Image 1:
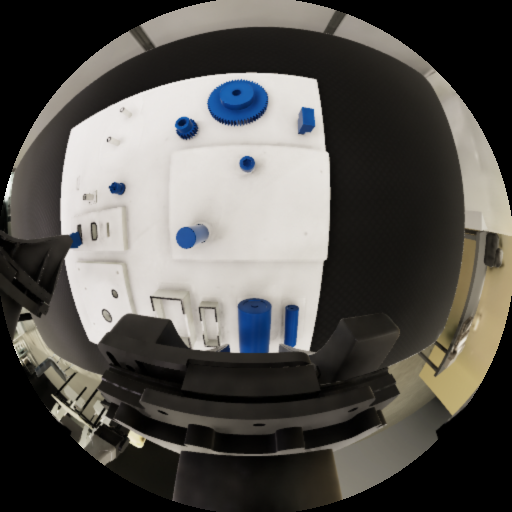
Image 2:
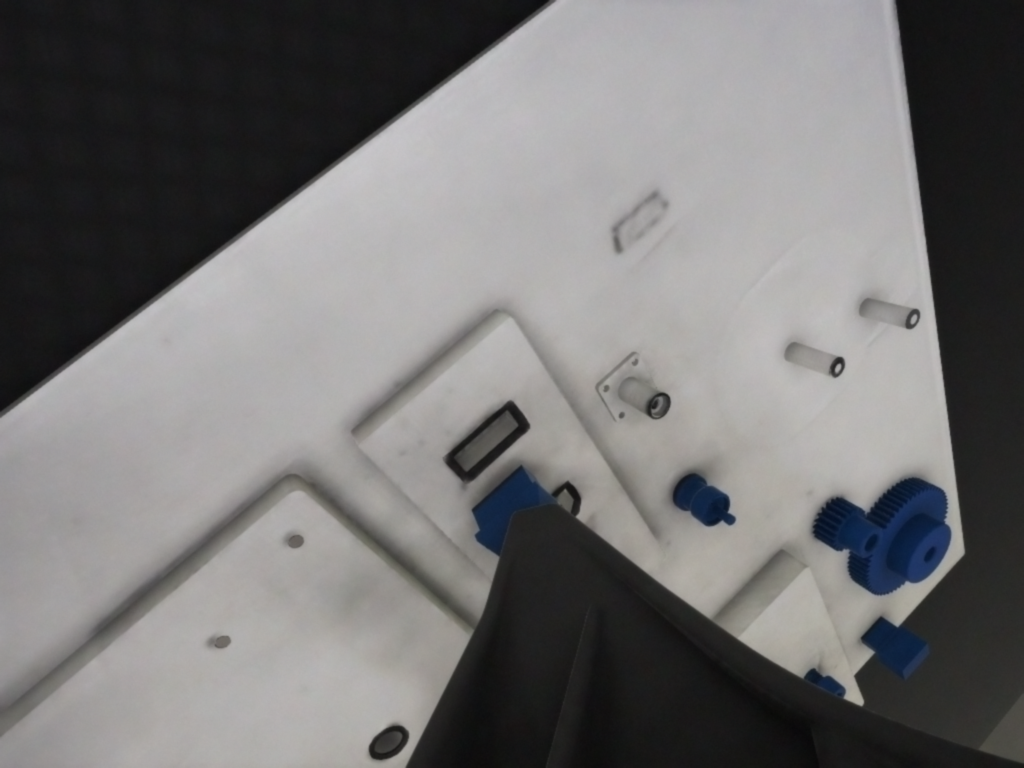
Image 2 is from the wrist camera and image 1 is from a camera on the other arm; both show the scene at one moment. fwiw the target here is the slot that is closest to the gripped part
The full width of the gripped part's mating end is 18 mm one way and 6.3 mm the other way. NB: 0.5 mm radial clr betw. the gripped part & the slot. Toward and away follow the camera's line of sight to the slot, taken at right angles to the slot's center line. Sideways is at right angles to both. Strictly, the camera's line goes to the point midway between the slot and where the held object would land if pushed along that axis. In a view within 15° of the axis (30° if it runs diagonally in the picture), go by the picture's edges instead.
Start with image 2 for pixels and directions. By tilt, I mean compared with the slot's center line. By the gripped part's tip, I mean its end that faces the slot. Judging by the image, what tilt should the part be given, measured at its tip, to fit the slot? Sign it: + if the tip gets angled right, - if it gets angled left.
-10.4°
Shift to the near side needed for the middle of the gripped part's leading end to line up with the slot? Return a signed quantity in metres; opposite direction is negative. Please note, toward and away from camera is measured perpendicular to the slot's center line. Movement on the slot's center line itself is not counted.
0.010
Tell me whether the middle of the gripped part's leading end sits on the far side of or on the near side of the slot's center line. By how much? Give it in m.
0.010 m to the far side
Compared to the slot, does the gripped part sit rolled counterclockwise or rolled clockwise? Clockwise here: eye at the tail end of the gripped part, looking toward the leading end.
Counterclockwise
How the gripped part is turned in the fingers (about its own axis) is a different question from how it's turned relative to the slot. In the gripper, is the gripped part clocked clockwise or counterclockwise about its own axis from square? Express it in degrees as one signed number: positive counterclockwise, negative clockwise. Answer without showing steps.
8.4
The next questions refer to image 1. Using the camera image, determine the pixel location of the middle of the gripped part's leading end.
(79, 237)
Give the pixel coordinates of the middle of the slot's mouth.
(79, 233)
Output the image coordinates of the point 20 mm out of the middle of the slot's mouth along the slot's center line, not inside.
(68, 235)
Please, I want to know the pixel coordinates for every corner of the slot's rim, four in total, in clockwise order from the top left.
(77, 226), (80, 226), (81, 240), (78, 240)
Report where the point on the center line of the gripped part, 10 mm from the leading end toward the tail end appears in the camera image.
(74, 240)
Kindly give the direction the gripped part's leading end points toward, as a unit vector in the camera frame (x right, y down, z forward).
[0.00, -0.39, 0.92]
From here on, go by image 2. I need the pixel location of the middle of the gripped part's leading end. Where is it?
(503, 493)
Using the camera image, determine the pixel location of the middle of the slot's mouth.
(487, 441)
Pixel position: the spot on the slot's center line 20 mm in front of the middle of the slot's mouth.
(523, 476)
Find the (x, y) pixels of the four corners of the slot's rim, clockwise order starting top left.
(452, 457), (507, 409), (520, 426), (467, 474)
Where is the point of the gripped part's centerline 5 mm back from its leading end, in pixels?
(509, 504)
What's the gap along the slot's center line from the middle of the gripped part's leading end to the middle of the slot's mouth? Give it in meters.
0.007 m
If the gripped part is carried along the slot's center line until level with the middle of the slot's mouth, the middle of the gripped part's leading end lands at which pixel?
(491, 480)
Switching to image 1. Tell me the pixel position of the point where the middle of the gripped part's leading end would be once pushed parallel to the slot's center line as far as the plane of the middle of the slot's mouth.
(83, 237)
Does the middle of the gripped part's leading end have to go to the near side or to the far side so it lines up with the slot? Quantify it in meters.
0.011 m to the far side
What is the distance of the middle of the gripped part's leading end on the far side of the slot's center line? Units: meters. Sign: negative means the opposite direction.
-0.011
